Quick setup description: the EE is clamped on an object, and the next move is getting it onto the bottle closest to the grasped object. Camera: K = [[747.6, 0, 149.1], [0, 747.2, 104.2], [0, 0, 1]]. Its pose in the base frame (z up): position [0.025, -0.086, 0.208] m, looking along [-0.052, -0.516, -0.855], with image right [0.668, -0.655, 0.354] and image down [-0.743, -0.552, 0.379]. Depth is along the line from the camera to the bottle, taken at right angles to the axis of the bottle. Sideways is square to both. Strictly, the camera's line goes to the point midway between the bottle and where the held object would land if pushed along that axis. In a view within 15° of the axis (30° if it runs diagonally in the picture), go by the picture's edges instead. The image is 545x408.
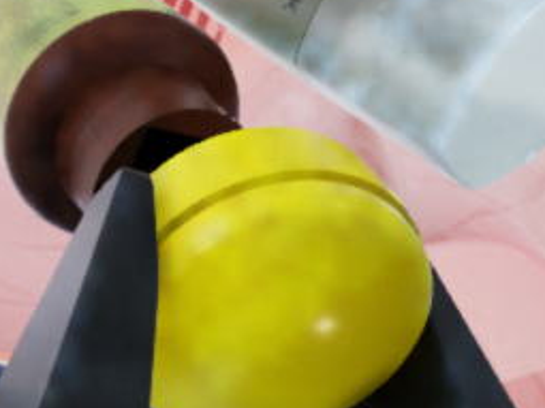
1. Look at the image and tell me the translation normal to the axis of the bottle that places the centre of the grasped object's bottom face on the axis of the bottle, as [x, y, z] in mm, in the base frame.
[-3.0, -4.7, 0.0]

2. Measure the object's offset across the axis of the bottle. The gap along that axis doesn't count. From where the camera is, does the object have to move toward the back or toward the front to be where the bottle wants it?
back

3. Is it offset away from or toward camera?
Toward

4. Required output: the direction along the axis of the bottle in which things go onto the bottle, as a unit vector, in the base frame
[0.00, 0.00, -1.00]

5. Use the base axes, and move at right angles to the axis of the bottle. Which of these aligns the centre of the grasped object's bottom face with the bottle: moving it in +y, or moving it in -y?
-y

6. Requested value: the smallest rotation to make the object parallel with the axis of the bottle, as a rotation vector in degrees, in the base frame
[4, 10, 0]

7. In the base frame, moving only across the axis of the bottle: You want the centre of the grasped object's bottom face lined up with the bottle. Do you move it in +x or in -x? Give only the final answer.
-x

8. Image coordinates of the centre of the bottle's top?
[179, 193]

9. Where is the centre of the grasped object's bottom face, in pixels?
[247, 253]

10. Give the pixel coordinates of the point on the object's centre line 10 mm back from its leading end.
[272, 304]

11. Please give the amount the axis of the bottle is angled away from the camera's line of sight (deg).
38°

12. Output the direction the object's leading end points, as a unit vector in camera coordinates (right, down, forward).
[-0.19, -0.46, 0.87]

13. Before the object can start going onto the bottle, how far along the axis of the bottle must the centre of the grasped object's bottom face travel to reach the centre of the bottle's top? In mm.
26 mm

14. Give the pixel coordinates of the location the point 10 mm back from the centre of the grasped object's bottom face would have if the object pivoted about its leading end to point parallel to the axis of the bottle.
[285, 297]

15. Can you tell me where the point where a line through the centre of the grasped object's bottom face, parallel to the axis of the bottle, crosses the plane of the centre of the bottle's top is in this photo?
[173, 166]

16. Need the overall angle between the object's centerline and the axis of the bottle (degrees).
11°
